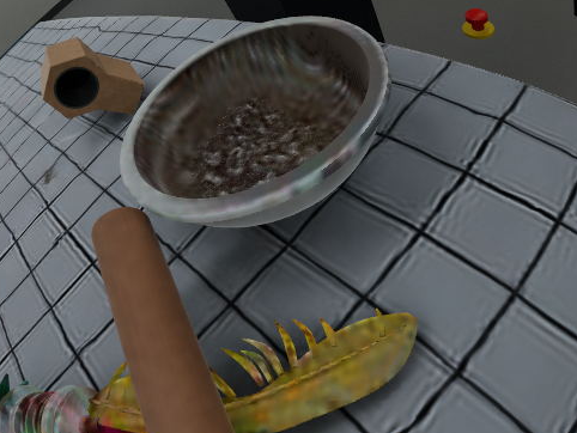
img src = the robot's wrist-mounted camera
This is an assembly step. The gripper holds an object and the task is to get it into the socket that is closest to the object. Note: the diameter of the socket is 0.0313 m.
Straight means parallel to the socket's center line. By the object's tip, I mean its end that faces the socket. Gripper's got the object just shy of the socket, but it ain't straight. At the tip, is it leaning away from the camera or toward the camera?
Toward
